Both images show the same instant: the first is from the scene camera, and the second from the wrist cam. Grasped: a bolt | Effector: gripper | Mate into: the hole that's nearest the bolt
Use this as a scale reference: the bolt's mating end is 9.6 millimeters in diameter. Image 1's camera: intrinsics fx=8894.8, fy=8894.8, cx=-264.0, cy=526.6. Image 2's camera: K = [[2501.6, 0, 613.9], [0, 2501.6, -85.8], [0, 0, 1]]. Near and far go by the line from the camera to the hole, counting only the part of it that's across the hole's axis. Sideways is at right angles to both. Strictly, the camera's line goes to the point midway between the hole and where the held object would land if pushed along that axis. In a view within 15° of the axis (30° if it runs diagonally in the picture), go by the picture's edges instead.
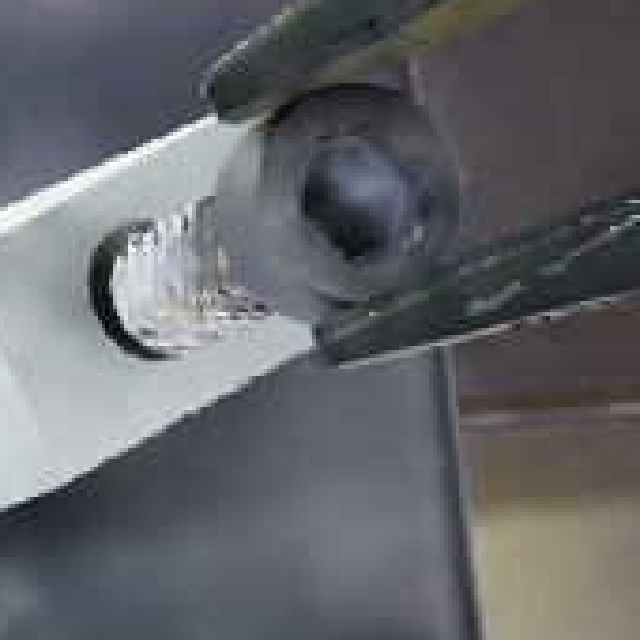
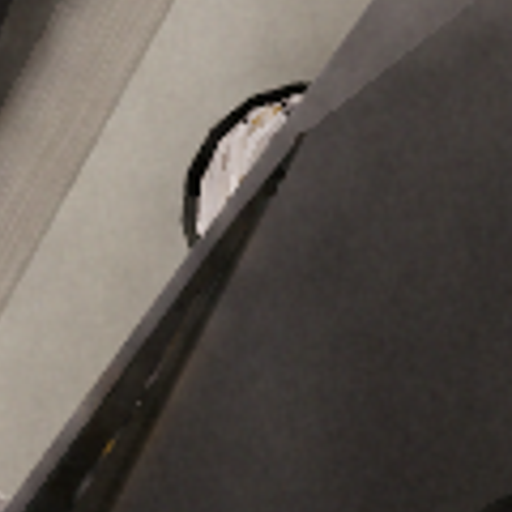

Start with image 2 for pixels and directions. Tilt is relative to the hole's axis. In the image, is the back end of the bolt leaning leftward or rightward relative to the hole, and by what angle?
Rightward, 9°
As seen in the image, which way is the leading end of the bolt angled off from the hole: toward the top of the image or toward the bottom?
bottom
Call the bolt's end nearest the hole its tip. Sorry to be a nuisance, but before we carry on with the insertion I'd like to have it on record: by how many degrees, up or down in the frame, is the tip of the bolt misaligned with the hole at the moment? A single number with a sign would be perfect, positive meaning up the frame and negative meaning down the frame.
-11°
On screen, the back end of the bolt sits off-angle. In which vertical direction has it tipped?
Up
